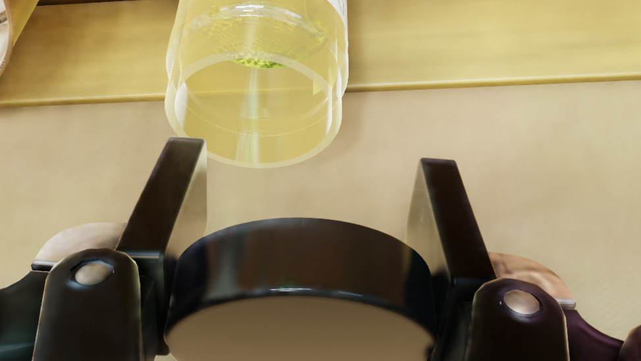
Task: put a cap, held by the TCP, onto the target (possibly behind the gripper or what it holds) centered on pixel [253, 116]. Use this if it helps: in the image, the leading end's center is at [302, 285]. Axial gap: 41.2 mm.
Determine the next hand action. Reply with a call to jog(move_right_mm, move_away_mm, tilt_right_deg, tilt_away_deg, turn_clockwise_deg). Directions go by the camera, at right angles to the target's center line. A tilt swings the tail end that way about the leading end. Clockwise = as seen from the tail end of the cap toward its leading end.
jog(-11.3, 4.1, 0, 2, 0)
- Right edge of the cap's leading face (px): [427, 292]
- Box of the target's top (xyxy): [166, 50, 342, 168]
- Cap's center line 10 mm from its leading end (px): [300, 341]
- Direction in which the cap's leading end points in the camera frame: [0.02, -0.80, 0.61]
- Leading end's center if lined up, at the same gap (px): [237, 292]
